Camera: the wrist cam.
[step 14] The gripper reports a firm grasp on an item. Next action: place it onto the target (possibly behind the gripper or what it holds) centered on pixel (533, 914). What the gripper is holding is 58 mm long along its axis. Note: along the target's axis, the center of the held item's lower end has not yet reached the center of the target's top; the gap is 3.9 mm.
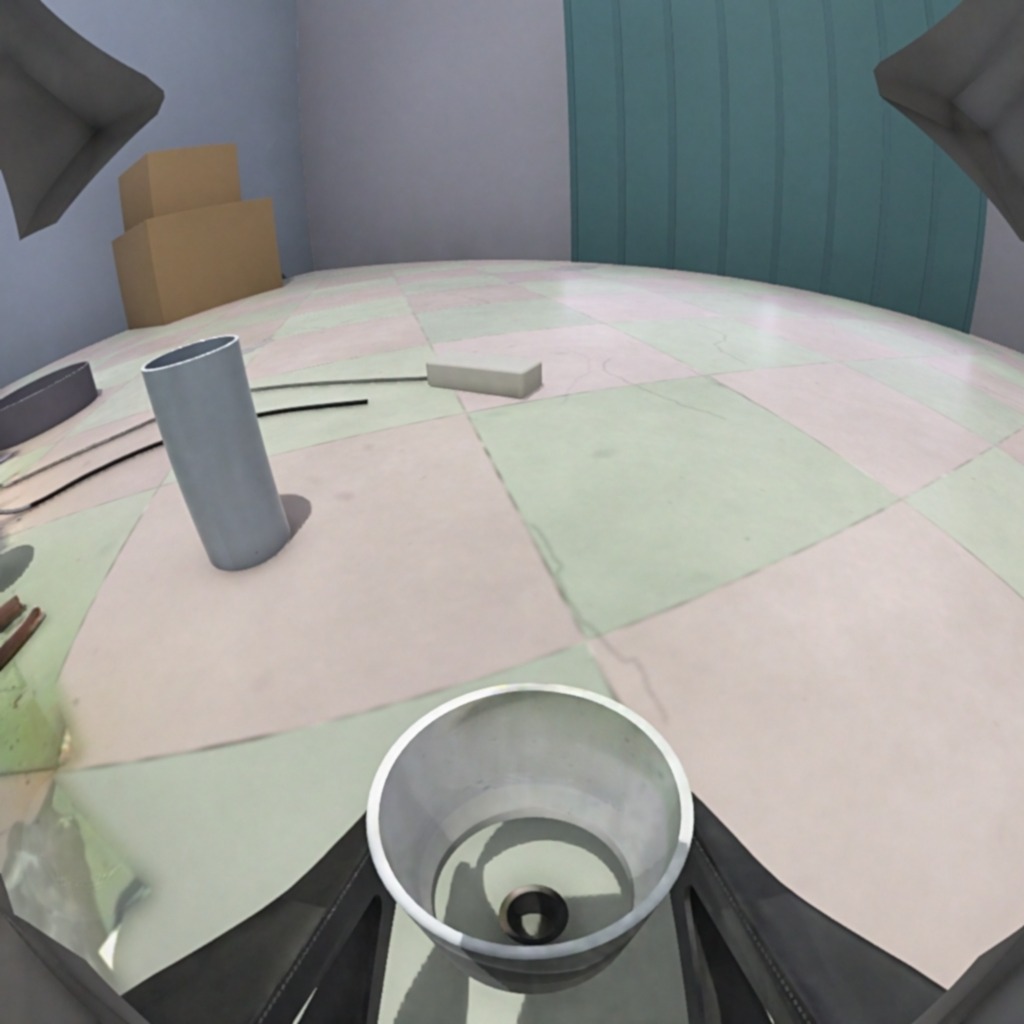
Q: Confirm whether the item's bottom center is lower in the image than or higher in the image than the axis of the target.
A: Higher
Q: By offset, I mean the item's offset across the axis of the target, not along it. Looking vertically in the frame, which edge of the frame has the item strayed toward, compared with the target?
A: The top edge
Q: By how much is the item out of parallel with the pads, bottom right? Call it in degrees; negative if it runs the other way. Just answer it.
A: 0
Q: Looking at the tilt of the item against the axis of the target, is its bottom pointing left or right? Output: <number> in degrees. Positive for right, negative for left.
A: 0
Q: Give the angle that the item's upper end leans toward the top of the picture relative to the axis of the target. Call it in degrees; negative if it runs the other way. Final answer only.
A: 4
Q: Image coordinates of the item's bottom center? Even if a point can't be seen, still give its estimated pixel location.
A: [532, 898]
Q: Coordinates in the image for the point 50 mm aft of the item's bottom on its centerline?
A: [530, 821]
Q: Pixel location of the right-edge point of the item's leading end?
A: [638, 890]
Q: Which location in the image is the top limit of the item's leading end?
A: [531, 811]
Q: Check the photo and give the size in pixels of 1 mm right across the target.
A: 3.9
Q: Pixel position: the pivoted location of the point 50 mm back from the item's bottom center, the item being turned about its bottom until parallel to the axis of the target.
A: [532, 839]
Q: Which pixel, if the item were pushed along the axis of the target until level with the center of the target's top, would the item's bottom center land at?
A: [532, 901]
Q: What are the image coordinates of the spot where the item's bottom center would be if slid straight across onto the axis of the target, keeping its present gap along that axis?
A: [533, 911]
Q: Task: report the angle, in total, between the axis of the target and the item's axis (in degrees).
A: 4°
